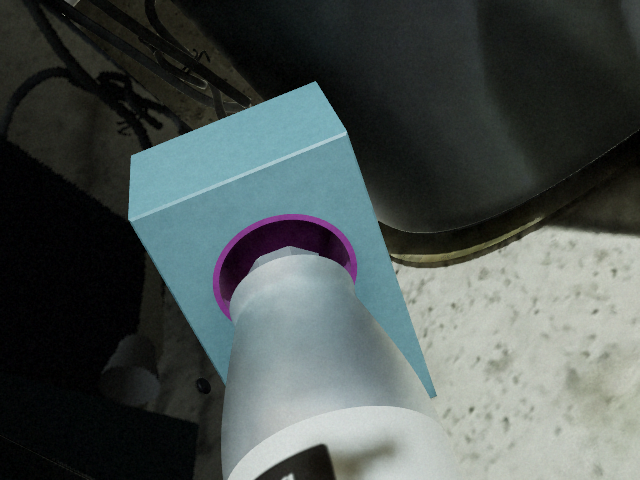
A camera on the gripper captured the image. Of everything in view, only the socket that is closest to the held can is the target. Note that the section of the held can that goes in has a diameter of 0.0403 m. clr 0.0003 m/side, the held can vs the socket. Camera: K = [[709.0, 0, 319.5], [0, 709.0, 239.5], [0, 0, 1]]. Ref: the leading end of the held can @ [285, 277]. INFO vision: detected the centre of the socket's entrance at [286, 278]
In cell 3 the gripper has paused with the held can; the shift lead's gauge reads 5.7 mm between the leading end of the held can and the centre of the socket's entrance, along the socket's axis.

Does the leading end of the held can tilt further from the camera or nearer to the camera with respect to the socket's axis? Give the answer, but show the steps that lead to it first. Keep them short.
If it were straight, the held can would be seen about 35° from end-on
It's seen about 45° from end-on
Its rear end leans 45 - 35 = 10° further from the camera, so its leading end points nearer to the camera
So: Nearer
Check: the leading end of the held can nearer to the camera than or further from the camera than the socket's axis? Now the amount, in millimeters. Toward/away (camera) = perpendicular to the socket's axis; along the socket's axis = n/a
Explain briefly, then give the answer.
Leading end at [285, 277], socket at [286, 278]
Gap along the axis ≈ 5.7 mm
Pushed straight in, it lands at [282, 267]
Its miss has a component of 11.4 px nearer to the camera
Scale that way ≈ 2.7 px/mm
Offset = 11.4 / 2.7 = 4.2 mm
So: Nearer, 4.2 mm
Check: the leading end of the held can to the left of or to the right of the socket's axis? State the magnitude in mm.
Left, 0.1 mm
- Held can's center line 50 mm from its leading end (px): [323, 417]
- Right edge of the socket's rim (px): [350, 259]
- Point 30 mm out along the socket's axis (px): [304, 339]
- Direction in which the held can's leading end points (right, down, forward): [-0.22, -0.64, 0.74]
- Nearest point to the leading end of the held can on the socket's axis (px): [289, 288]
